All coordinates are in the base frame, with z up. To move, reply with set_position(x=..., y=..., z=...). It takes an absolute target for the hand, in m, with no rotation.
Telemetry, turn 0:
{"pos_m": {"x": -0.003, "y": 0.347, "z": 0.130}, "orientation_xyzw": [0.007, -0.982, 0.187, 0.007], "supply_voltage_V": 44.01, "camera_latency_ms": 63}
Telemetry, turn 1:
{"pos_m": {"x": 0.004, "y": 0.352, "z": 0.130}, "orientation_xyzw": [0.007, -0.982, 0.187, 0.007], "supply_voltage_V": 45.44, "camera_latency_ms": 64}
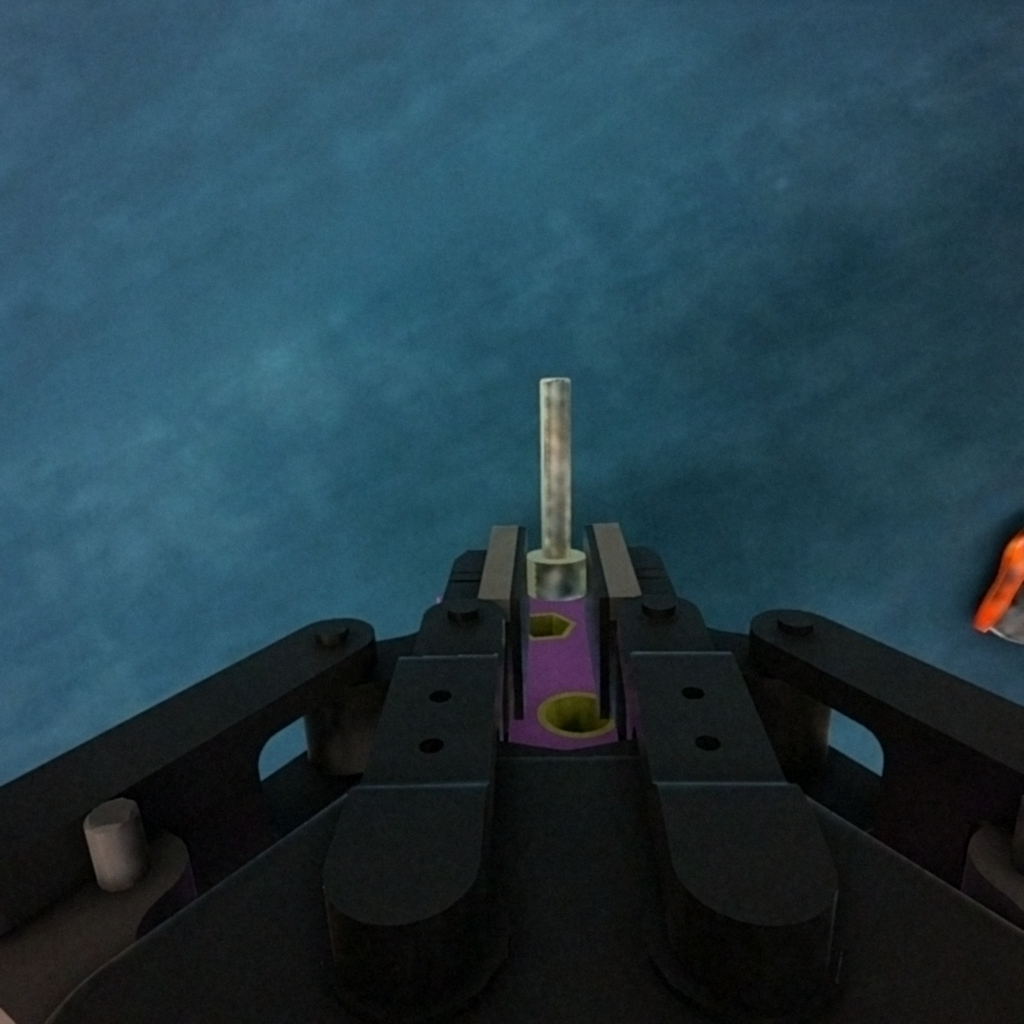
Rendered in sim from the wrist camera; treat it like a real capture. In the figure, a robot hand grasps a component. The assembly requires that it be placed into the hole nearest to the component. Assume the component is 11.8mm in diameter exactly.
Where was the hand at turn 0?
{"x": -0.003, "y": 0.347, "z": 0.130}
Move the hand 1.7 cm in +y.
set_position(x=0.004, y=0.369, z=0.130)
